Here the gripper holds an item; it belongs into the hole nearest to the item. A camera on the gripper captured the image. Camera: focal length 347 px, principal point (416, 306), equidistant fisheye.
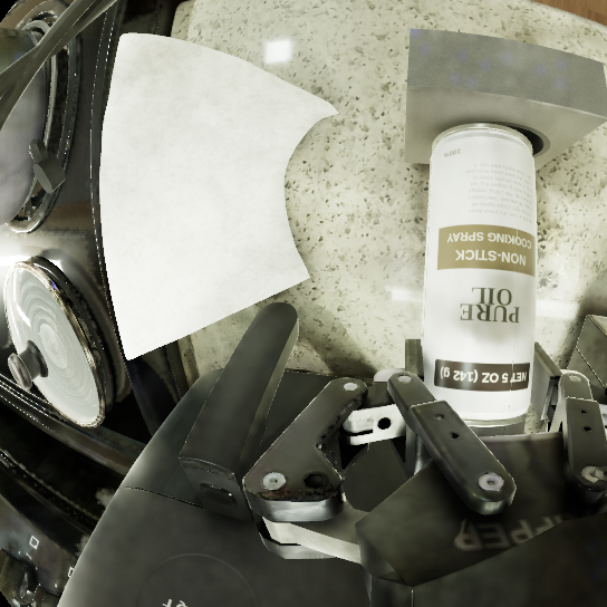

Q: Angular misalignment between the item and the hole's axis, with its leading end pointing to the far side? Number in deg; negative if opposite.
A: 8.8
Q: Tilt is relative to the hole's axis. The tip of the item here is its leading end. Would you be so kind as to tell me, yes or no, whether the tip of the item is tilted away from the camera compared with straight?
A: Yes
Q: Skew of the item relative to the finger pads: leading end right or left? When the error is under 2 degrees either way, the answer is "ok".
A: ok
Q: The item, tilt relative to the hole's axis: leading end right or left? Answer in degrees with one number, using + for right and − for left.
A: -0.6
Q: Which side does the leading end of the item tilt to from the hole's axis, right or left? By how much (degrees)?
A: Left, 0.6 degrees
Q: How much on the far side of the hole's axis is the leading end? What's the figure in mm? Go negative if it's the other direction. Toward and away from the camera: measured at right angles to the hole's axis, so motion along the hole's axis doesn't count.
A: -7
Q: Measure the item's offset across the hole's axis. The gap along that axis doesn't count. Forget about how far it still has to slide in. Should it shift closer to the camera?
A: No
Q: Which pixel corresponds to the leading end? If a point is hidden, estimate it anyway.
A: (482, 149)
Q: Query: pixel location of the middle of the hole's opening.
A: (494, 144)
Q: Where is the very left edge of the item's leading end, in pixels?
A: (432, 150)
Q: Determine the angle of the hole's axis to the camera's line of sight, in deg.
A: 68.5 degrees
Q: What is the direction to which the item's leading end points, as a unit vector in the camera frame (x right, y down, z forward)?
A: [0.06, -1.00, 0.05]
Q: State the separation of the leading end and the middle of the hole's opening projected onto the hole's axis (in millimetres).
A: 6 mm
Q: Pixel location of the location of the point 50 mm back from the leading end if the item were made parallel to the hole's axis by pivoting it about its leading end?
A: (480, 245)
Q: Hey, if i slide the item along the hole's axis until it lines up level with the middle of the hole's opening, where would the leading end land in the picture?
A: (482, 139)
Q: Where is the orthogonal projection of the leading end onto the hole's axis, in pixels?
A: (494, 154)
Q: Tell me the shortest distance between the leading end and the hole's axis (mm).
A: 9 mm
